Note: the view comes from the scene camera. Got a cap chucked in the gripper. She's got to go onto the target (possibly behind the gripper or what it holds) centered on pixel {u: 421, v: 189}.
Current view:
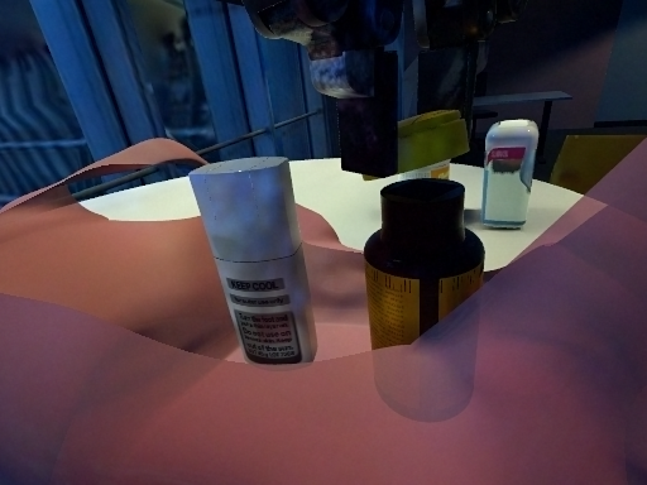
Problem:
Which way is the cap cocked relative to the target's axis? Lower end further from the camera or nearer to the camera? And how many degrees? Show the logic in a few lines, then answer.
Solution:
If it were straight, the cap would be seen about 76° from end-on
It's seen about 86° from end-on
Its top leans 86 - 76 = 10° further from the camera, so its lower end points nearer to the camera
Answer: Nearer, 10 degrees

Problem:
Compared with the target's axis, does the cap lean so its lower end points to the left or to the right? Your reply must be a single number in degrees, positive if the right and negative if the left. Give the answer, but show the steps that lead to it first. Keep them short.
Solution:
Lower end at (414, 165)
10 mm back along its center line: (407, 139)
If it were straight, that would be at (413, 138)
The difference has a component of 6.0 px to the left
At about 2.76 px/mm, that's 6.0 / 2.76 = 2.2 mm
Its top leans asin(2.2 / 10) = 13° that way, so its lower end points to the right
Answer: 13
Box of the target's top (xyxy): [380, 177, 465, 203]
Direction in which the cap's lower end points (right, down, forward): [0.29, 0.93, 0.21]
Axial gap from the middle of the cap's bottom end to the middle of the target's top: 9.2 mm
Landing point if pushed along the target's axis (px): (414, 188)
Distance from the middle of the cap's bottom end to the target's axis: 3.0 mm
